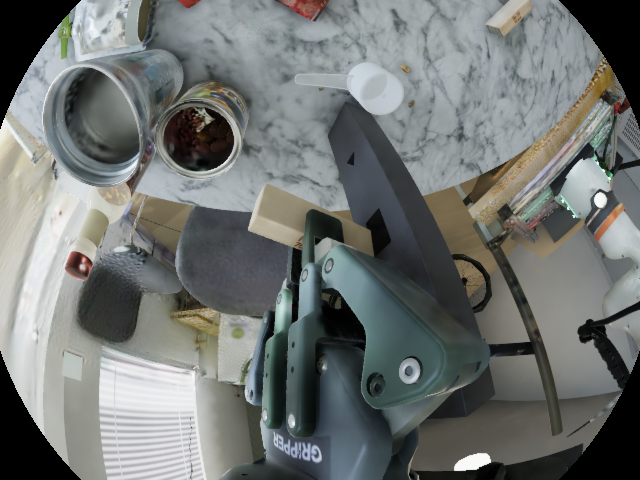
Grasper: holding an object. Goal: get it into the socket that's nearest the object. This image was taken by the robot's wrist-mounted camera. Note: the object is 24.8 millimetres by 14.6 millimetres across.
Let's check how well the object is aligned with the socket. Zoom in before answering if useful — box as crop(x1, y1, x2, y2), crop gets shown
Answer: crop(190, 130, 440, 380)
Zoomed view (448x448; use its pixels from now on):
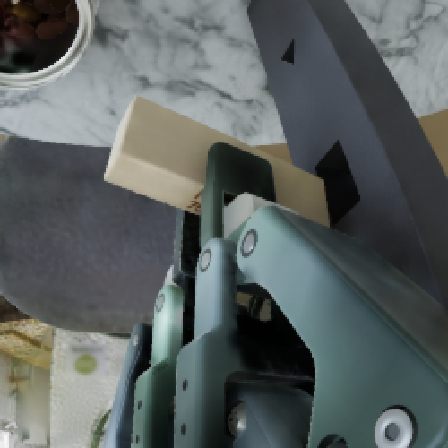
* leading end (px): [315, 216]
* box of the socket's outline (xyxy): [314, 138, 361, 226]
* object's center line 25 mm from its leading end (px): [258, 192]
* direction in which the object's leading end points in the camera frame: [0.85, 0.34, 0.40]
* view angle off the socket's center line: 53°
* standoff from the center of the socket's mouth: 8 mm
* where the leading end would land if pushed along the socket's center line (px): [333, 218]
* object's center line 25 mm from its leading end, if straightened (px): [253, 209]
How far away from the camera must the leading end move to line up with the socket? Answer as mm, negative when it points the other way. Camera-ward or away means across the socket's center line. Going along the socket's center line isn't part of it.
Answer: +1
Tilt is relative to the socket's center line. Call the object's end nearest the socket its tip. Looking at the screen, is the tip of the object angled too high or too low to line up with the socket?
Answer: Too low
